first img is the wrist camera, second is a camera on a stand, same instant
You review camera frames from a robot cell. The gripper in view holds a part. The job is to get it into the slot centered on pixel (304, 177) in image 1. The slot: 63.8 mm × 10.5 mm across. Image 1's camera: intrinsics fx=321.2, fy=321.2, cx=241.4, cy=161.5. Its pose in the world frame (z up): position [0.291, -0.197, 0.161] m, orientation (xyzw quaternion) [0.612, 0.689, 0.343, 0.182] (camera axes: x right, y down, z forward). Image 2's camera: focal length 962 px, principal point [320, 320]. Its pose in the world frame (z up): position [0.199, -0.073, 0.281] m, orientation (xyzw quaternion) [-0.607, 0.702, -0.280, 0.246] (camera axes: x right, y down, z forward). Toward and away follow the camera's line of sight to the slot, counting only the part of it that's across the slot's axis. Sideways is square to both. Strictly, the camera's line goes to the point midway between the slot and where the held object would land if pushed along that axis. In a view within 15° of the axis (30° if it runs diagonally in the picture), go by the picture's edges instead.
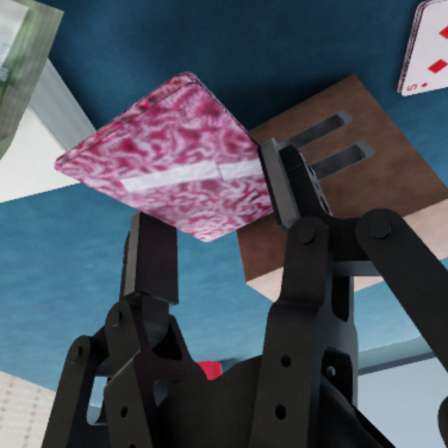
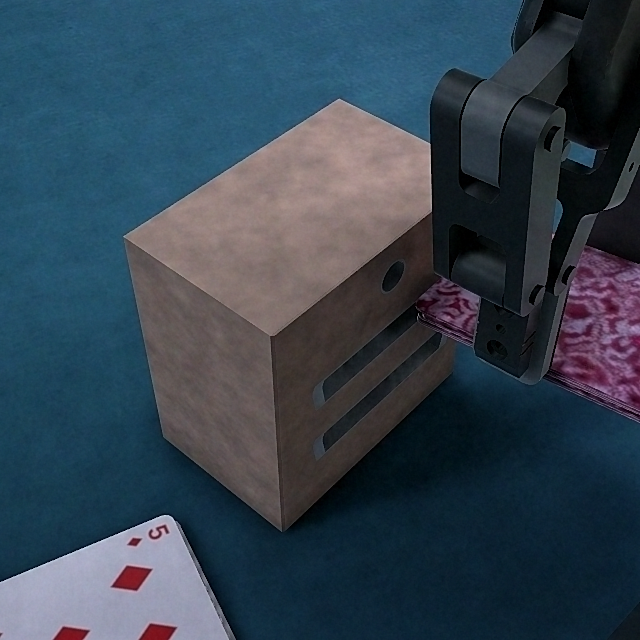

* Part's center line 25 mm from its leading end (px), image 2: [529, 292]
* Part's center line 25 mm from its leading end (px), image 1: [225, 198]

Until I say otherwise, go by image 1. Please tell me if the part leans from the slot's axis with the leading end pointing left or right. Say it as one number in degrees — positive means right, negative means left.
5.0
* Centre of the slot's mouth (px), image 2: [389, 335]
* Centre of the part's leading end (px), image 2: [461, 265]

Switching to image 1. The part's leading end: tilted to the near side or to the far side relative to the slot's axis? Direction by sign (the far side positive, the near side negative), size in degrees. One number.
5.0

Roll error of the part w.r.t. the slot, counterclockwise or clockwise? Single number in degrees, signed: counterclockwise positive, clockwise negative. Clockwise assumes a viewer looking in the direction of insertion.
-1.3
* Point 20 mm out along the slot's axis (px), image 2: [439, 366]
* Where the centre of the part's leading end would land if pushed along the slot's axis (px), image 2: [451, 259]
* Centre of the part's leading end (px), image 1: [252, 216]
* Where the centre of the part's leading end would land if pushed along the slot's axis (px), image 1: [255, 219]

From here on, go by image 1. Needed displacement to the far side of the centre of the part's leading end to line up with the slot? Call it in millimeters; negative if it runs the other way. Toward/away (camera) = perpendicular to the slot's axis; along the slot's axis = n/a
1.3
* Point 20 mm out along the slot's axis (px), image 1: [289, 155]

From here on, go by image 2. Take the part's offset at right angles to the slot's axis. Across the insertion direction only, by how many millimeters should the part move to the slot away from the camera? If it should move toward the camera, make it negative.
-11.8 mm

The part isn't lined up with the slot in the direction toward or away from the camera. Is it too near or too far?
Too far

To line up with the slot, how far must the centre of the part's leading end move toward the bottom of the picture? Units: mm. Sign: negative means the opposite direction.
31.2

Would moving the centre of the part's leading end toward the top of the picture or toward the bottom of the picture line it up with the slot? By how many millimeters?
31.2 mm down

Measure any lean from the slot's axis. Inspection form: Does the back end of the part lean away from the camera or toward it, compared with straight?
The back end leans 2.7° toward the camera.

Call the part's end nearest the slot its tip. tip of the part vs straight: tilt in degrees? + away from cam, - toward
+2.7°
